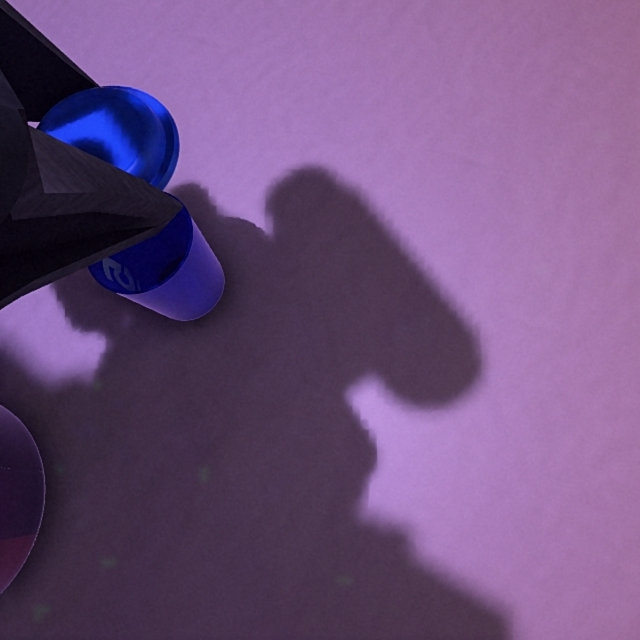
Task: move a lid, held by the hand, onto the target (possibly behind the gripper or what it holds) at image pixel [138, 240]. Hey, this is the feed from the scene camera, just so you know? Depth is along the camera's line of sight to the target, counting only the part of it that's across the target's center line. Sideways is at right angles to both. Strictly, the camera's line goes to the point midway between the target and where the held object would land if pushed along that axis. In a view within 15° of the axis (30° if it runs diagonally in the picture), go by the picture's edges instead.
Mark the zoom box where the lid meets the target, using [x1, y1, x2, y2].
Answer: [0, 60, 310, 370]
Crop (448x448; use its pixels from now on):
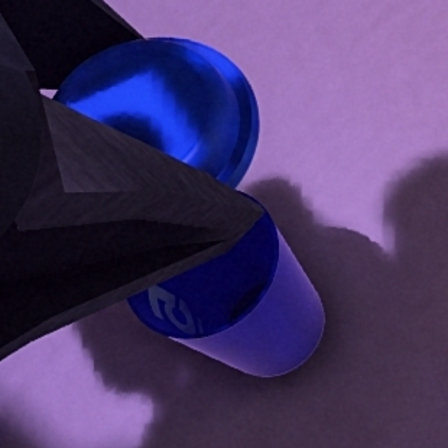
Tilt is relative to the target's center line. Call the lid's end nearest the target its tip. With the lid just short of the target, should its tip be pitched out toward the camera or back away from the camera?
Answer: Out toward the camera
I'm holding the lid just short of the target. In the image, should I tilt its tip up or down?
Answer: Up
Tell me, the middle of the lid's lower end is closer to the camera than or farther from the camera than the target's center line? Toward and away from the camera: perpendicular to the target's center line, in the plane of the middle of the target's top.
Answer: Farther
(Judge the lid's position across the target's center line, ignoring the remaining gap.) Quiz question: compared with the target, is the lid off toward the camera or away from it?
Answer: Away from it
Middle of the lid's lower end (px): (151, 140)
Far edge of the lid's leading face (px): (86, 76)
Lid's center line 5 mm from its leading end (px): (137, 122)
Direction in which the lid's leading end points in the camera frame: [0.08, 0.28, 0.96]
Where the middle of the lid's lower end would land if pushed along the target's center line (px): (201, 192)
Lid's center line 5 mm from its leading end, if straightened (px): (135, 122)
